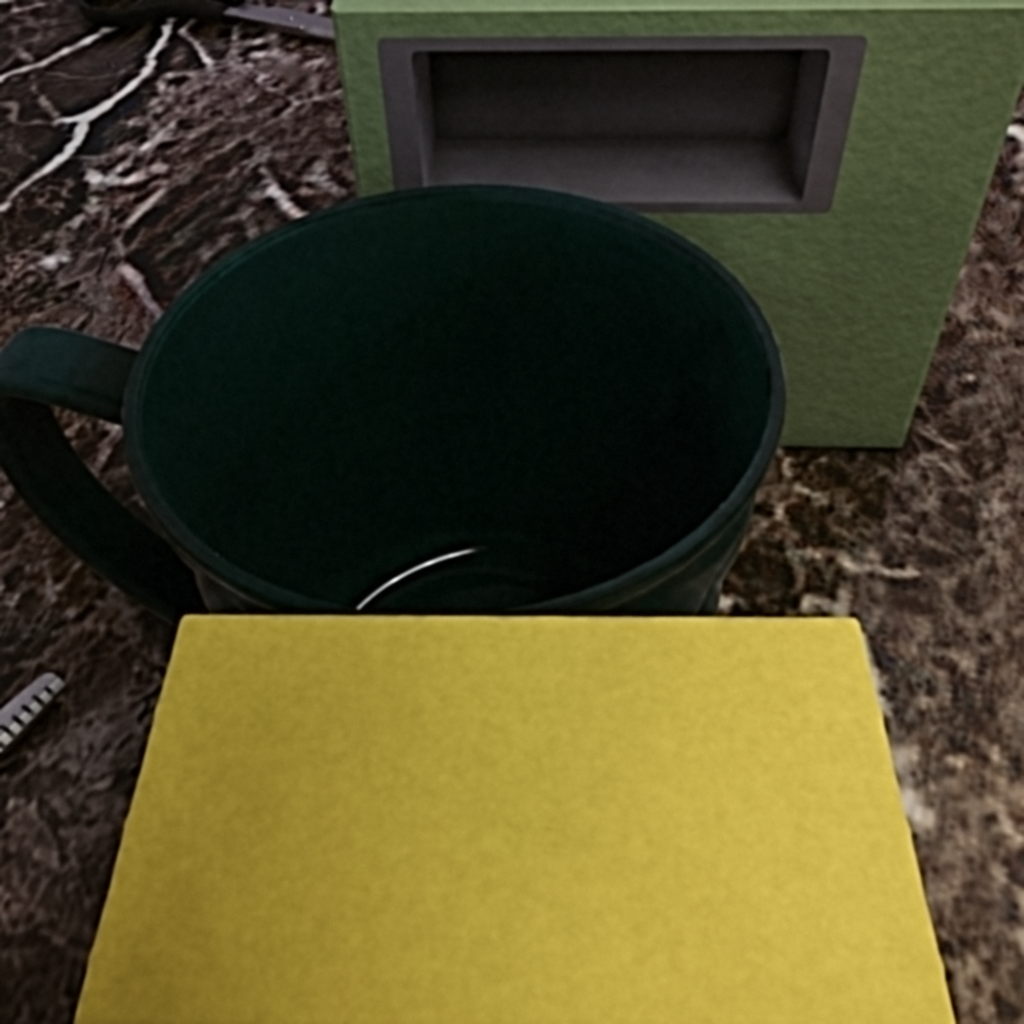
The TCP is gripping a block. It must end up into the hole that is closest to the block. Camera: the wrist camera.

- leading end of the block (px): (518, 684)
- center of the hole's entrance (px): (615, 130)
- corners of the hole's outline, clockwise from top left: (410, 51), (831, 49), (801, 202), (425, 201)
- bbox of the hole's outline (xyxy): [410, 49, 831, 202]
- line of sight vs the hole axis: 29°
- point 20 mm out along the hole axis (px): (617, 191)
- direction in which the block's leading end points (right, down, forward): [0.01, -0.74, 0.67]
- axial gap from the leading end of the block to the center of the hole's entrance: 118.6 mm

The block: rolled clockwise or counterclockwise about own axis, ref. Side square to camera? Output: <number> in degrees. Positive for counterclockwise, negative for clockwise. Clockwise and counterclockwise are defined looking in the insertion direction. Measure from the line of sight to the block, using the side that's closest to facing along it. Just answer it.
1

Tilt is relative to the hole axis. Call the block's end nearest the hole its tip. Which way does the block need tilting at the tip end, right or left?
Right

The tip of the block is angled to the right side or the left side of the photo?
It is angled to the left side.

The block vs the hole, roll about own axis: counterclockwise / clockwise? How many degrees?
clockwise, 1°
